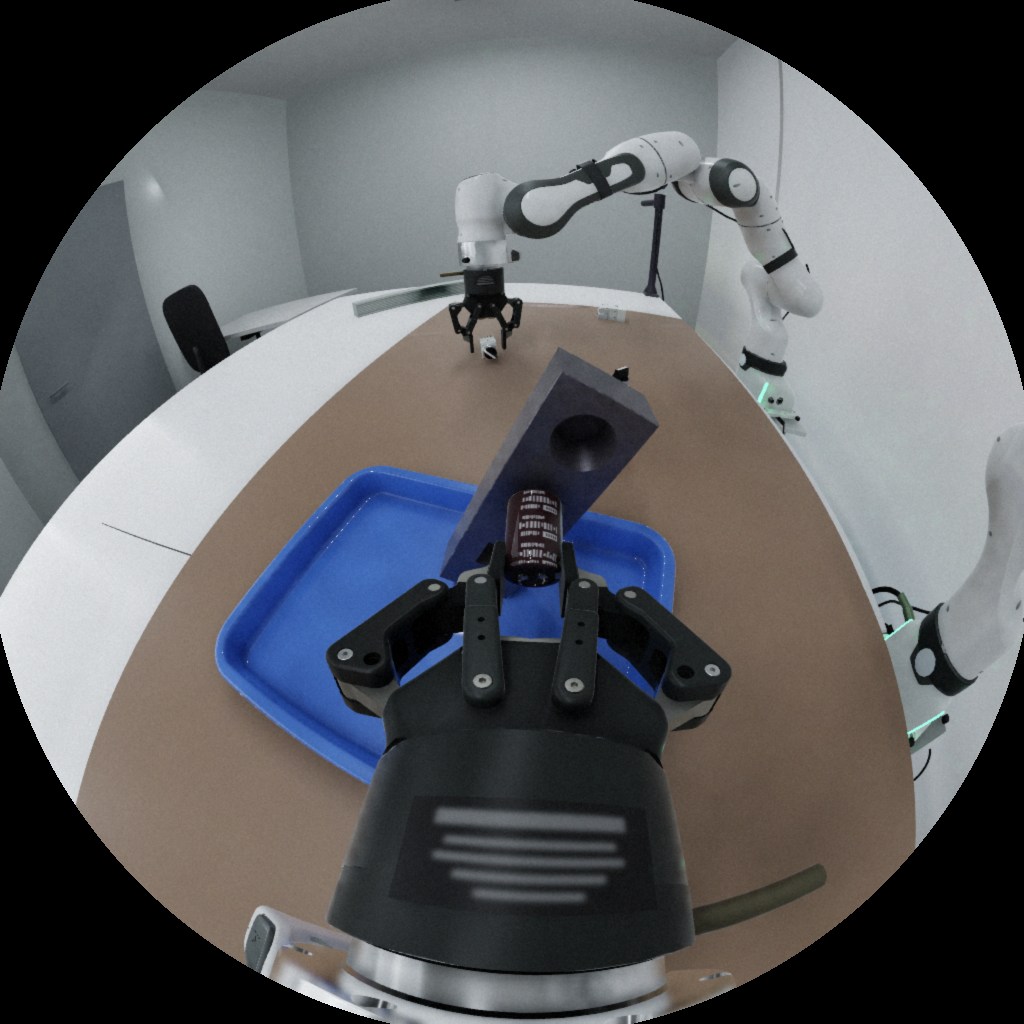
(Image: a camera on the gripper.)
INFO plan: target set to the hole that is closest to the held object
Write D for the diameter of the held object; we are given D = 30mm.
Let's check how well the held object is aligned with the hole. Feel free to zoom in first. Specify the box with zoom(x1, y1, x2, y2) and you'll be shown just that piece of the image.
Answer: zoom(400, 400, 640, 640)
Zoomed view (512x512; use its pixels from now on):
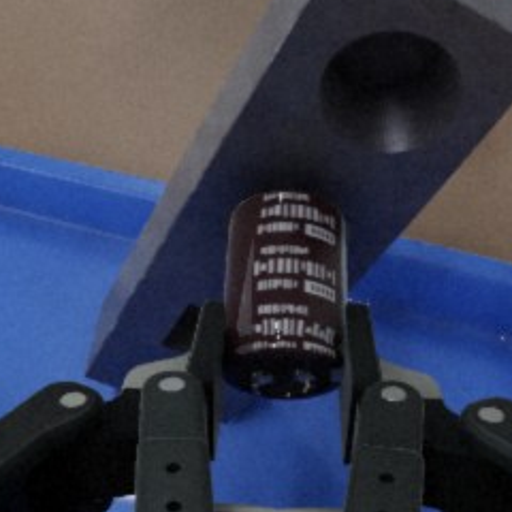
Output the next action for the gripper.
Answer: Tilt the held object's rear end 12° toward the camera, pivoting on its leading end. Shift the held object 10.8 mm away from the camera. Then slide it straight in.
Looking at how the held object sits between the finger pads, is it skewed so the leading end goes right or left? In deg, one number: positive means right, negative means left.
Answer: -1
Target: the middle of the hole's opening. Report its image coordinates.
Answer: [287, 234]
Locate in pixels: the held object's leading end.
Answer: [287, 222]
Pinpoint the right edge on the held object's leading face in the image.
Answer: [344, 224]
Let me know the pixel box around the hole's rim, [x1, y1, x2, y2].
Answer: [224, 186, 350, 277]
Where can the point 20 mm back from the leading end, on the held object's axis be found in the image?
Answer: [285, 289]
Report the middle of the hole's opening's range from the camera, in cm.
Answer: 21.3 cm
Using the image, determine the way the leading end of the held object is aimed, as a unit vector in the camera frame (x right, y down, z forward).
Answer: [0.06, -0.83, 0.55]
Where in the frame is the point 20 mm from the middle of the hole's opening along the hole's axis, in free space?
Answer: [284, 288]
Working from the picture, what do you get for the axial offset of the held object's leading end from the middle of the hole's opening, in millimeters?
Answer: 6.4
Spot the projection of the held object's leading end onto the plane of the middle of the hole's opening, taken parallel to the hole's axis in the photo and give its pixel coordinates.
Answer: [288, 205]
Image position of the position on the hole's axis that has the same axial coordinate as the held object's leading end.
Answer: [286, 251]
